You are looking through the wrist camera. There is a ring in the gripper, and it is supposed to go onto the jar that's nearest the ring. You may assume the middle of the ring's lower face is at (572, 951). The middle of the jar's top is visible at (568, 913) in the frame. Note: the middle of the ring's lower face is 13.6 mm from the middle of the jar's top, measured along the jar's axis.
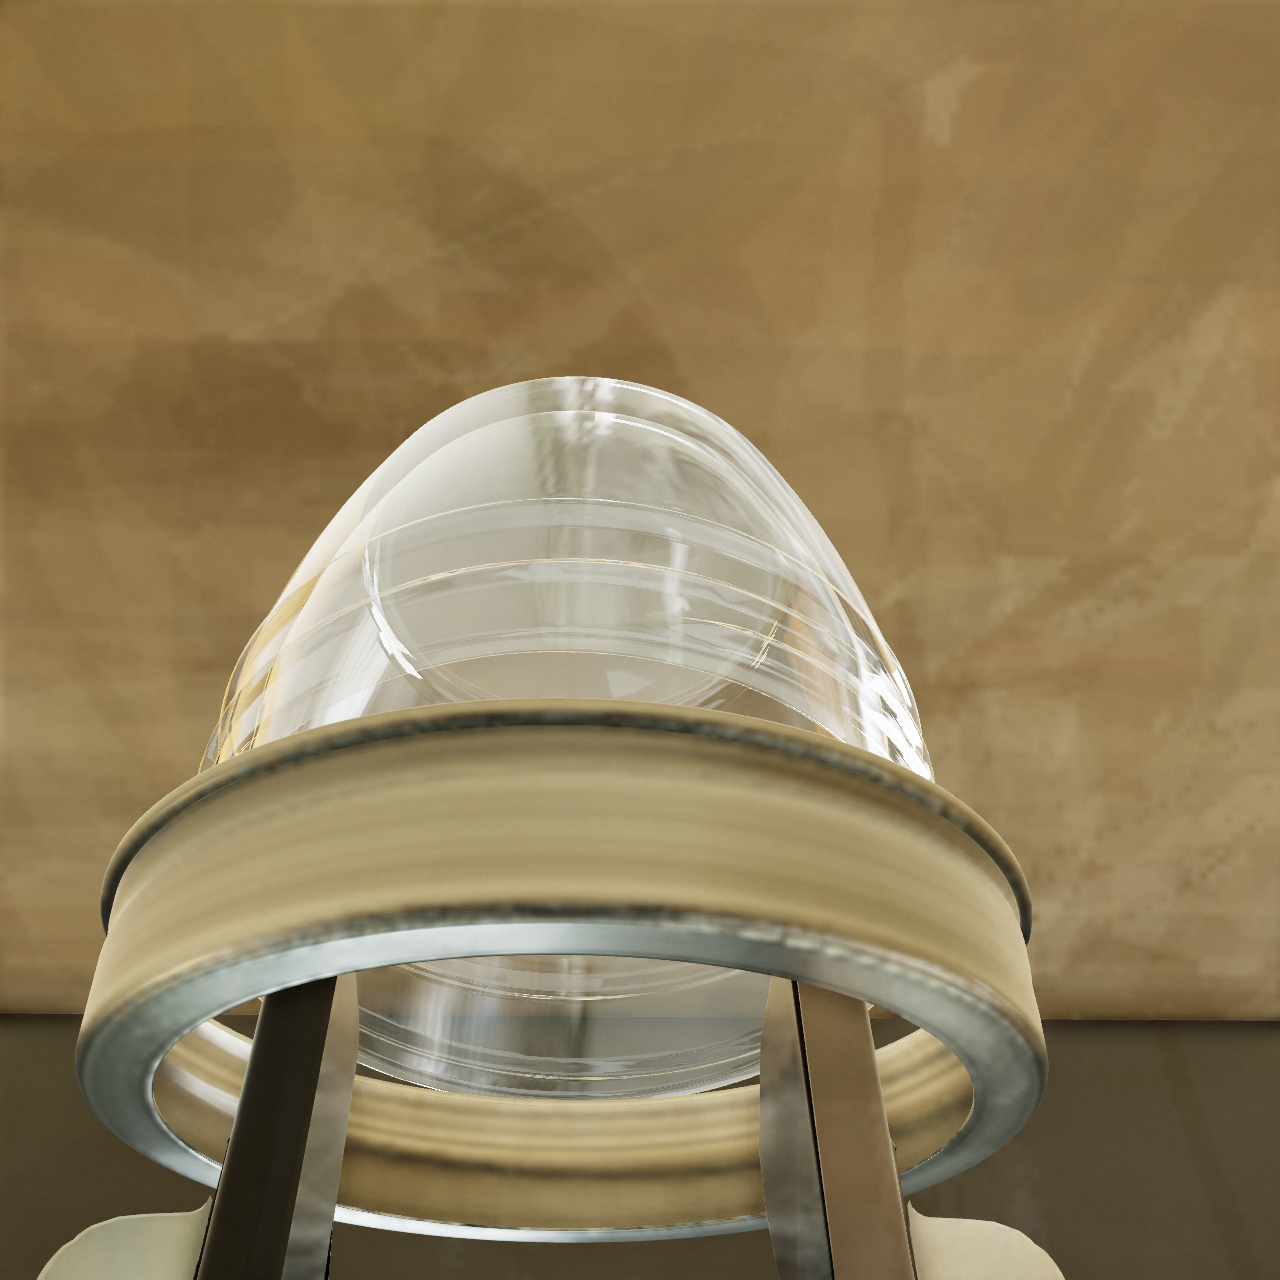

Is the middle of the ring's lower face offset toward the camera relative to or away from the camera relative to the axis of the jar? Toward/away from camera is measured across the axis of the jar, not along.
Toward
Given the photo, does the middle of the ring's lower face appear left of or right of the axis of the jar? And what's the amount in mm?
Right, 0.6 mm
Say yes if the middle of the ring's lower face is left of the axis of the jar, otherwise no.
No
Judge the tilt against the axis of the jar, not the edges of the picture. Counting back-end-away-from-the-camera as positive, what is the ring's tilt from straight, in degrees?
11 degrees
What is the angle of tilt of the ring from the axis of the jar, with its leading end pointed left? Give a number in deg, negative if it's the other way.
0
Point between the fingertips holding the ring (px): (570, 970)
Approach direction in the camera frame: [-0.01, -0.65, 0.76]
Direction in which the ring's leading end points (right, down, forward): [-0.01, -0.79, 0.62]
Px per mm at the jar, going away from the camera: 5.6
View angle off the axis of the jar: 52°
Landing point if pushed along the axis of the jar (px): (575, 846)
